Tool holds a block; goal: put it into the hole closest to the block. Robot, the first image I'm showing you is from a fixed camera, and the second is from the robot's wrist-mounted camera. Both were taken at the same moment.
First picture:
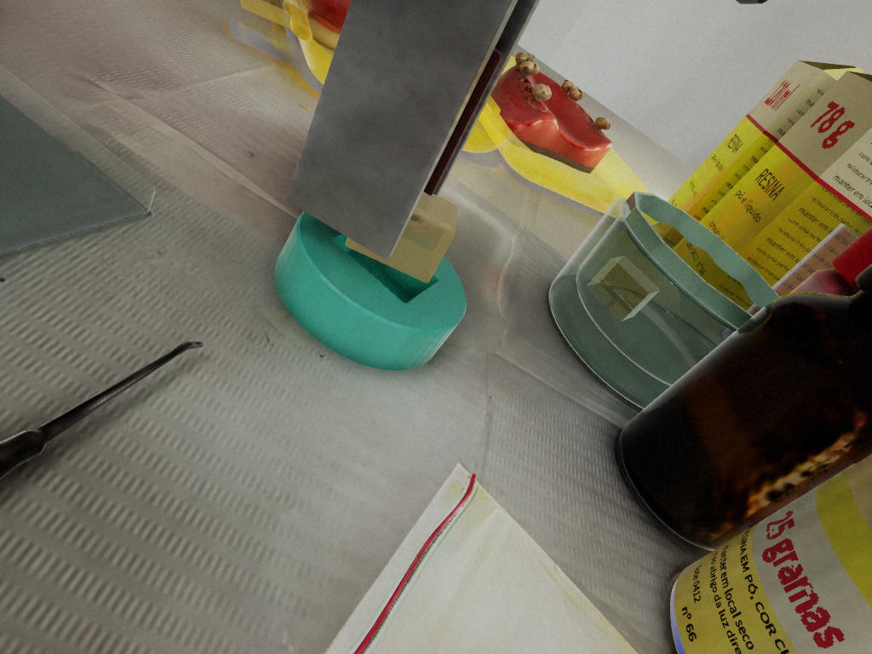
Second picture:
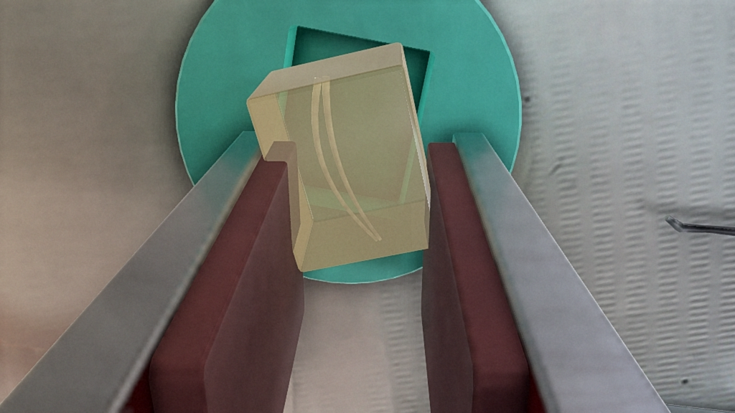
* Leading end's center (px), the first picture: (391, 249)
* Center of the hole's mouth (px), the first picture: (387, 260)
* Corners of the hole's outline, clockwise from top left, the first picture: (330, 238), (372, 222), (439, 280), (404, 303)
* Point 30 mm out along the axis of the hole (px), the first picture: (454, 157)
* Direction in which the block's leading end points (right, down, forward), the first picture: [-0.44, 0.73, 0.52]
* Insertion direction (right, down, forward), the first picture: [-0.52, 0.67, 0.53]
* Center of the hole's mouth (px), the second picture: (347, 127)
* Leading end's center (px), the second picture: (354, 137)
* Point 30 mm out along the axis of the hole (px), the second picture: (329, 193)
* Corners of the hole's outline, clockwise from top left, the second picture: (289, 24), (436, 52), (400, 220), (265, 196)
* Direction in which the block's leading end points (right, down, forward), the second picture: [0.03, -0.40, 0.91]
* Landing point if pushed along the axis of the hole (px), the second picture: (355, 131)
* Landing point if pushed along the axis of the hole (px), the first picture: (384, 260)
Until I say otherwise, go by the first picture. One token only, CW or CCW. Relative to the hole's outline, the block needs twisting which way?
CW
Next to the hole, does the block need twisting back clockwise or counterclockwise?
clockwise
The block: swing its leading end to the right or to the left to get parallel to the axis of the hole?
Left
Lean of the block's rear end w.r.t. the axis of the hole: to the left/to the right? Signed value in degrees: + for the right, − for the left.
-5.6
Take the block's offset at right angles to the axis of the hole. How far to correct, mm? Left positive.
-1 mm
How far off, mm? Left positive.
1 mm
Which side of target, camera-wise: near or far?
Near.
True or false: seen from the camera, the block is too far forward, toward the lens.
True
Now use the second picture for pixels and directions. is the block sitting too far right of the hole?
yes
